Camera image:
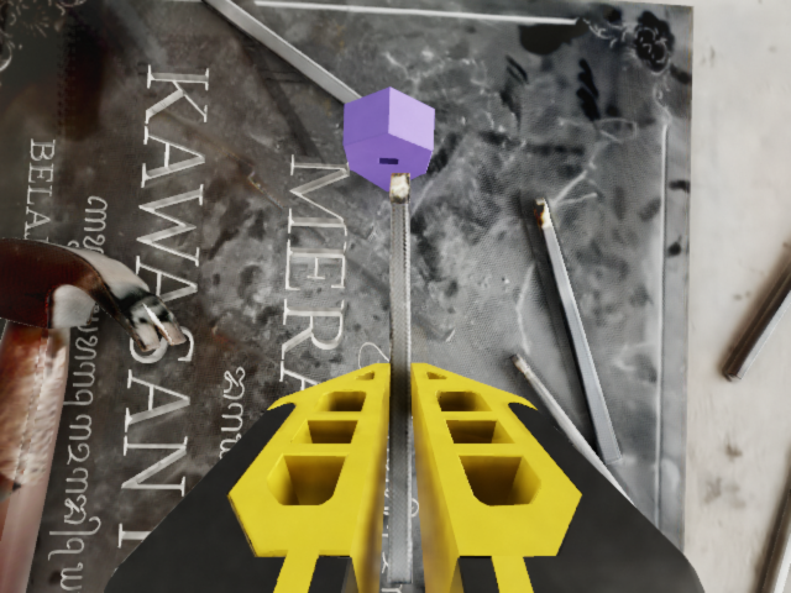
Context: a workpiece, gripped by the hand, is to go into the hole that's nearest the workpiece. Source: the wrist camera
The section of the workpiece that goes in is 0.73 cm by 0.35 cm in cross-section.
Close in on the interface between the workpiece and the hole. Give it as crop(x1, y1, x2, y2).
crop(300, 20, 540, 260)
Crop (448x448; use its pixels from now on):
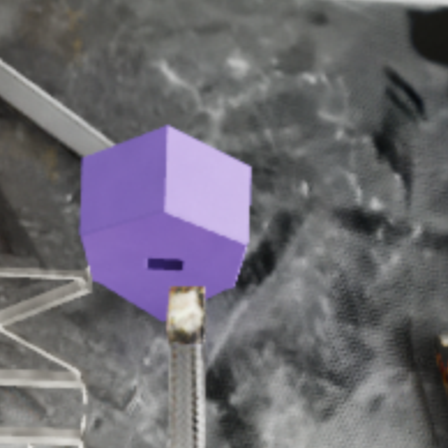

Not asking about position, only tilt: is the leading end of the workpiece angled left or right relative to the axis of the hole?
Left

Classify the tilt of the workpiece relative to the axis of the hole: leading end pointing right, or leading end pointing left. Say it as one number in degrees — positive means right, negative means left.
-1.7

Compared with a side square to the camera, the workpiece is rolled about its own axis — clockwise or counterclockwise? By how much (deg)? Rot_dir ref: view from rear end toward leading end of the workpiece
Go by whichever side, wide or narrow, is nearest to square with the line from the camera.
Hard to tell from this view: somewhere between 20.0° clockwise and 8.0° counterclockwise. I'd look again from closer, or from another side.

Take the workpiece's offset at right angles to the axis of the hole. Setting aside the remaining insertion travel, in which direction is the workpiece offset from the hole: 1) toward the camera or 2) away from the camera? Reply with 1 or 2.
1

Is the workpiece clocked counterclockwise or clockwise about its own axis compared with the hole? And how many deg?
Can't tell exactly from this view: somewhere between 19.0° clockwise and 9.0° counterclockwise. A closer look or another angle would help.
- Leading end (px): [186, 286]
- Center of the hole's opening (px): [164, 264]
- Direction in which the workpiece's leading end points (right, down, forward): [0.00, -1.00, 0.04]
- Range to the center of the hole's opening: 13.4 cm
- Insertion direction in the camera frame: [0.03, -1.00, 0.01]
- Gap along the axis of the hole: 15.6 mm
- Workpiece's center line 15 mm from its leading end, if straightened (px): [184, 367]
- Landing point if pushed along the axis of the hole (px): [189, 203]
